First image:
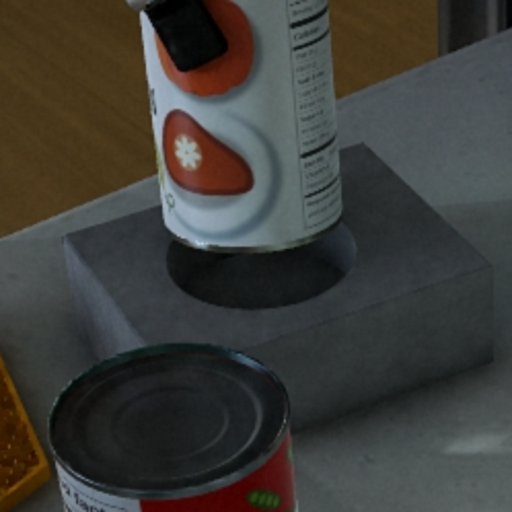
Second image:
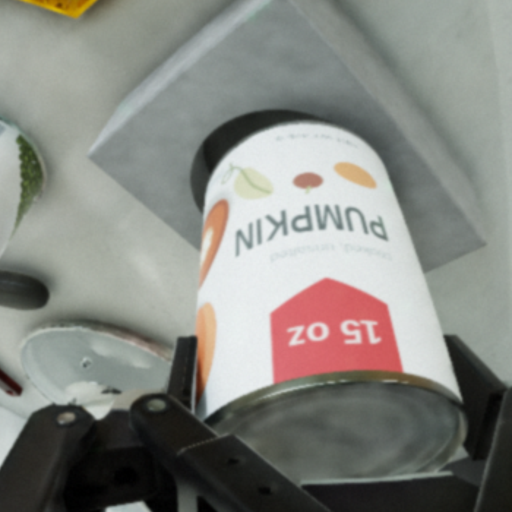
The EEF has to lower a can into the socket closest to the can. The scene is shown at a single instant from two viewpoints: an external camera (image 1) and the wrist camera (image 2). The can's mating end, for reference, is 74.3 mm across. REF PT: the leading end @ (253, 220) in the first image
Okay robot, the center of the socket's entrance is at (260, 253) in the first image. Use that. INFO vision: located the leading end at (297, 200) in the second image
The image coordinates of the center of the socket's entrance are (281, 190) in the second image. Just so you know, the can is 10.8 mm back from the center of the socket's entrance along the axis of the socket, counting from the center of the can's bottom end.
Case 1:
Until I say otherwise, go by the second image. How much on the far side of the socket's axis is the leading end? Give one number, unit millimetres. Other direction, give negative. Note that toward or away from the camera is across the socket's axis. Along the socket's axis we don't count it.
-5.0
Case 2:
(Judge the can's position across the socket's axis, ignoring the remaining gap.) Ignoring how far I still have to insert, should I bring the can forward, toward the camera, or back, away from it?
I should bring it back.
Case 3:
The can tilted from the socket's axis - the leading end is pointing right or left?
Left
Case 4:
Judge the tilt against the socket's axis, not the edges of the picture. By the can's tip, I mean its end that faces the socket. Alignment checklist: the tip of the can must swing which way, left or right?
right
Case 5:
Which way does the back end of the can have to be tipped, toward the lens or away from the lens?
Away from the lens
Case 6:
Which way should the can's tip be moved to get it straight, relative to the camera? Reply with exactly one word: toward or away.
toward
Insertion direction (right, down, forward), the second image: [0.17, -0.71, 0.69]
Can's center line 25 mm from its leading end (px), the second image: (303, 241)
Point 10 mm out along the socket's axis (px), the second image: (279, 205)
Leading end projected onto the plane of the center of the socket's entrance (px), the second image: (300, 184)
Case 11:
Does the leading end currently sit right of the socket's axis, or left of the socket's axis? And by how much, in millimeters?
7.0 mm right
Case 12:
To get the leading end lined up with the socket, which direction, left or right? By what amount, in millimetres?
7.0 mm left
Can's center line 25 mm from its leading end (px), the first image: (248, 163)
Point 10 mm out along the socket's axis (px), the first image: (258, 232)
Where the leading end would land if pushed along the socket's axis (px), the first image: (256, 242)
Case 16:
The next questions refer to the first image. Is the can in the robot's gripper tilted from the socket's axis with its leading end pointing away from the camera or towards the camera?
Towards
